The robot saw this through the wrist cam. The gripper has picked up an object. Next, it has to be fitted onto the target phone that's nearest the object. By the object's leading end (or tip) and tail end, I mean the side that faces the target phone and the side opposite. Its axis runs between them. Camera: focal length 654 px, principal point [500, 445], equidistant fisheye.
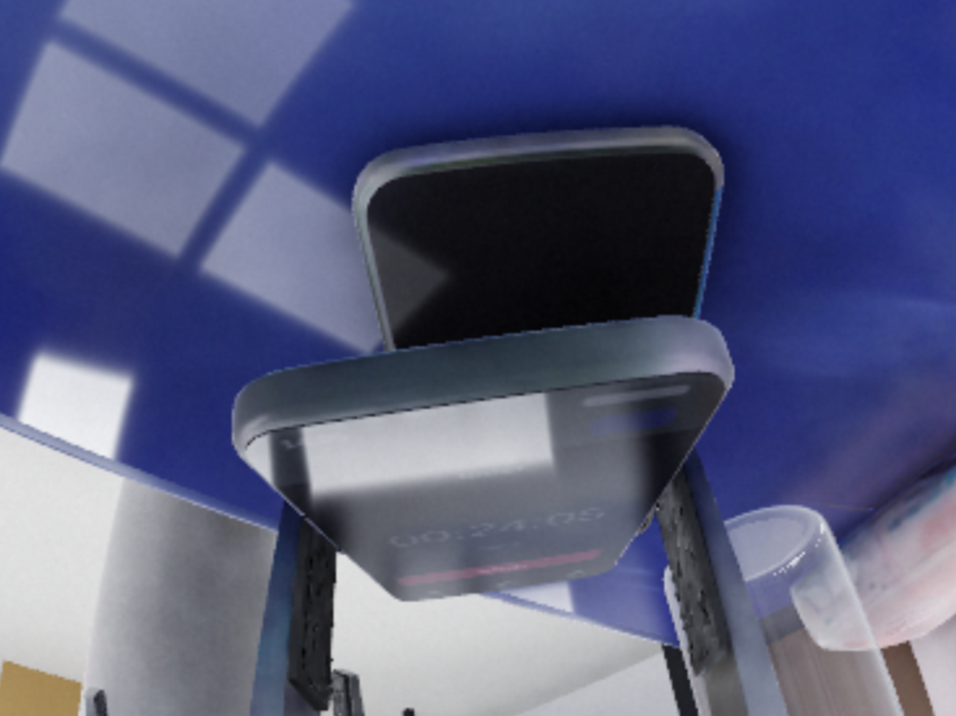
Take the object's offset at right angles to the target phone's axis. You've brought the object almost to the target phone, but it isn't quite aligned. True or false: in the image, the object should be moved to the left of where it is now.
False
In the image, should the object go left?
No
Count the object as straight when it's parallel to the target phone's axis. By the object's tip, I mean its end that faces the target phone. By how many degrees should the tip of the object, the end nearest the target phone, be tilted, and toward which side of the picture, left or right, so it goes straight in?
2° to the left
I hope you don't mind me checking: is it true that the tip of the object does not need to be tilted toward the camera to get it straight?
Yes
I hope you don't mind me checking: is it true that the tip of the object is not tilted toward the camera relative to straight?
No
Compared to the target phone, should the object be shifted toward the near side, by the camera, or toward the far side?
Toward the far side, 6.8 mm.
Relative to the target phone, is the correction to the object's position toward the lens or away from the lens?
Away from the lens
